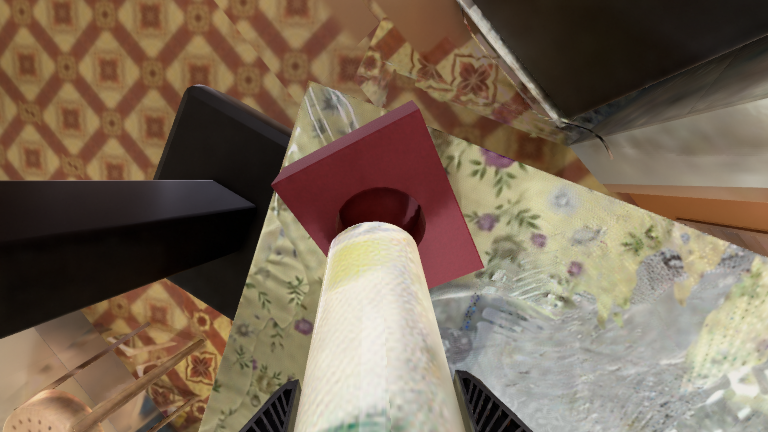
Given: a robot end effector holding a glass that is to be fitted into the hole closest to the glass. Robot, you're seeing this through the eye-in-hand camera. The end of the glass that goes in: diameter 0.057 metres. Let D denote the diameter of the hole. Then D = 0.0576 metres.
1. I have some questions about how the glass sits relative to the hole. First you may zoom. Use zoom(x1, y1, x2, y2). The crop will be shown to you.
zoom(180, 62, 550, 432)
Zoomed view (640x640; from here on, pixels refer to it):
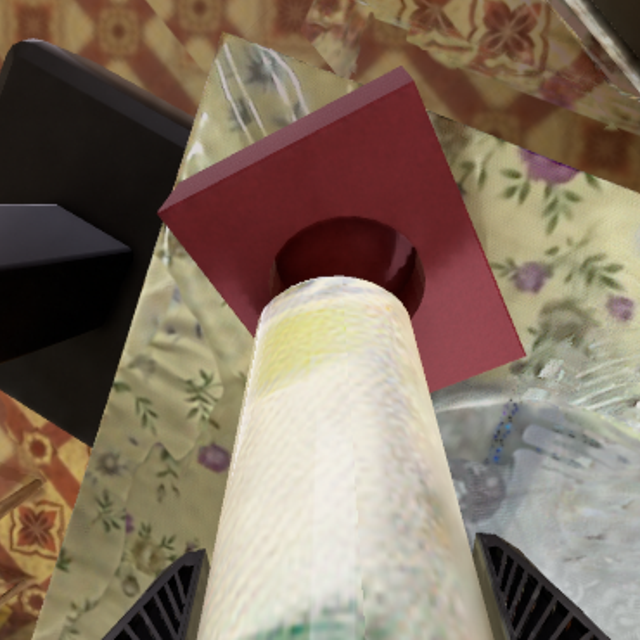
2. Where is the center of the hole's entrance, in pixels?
(347, 287)
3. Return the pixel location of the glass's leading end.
(334, 328)
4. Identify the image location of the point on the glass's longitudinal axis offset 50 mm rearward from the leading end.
(338, 458)
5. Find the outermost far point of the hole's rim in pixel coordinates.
(349, 348)
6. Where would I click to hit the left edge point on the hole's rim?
(269, 290)
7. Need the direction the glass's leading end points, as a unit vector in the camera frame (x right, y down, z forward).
[-0.05, -0.65, 0.76]
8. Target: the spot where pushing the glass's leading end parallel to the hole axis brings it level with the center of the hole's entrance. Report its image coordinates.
(334, 313)
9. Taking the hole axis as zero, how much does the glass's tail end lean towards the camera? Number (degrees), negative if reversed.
-10
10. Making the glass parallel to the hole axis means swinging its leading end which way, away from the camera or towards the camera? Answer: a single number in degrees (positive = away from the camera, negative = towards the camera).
10
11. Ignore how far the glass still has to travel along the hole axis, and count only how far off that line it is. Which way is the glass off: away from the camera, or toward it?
away
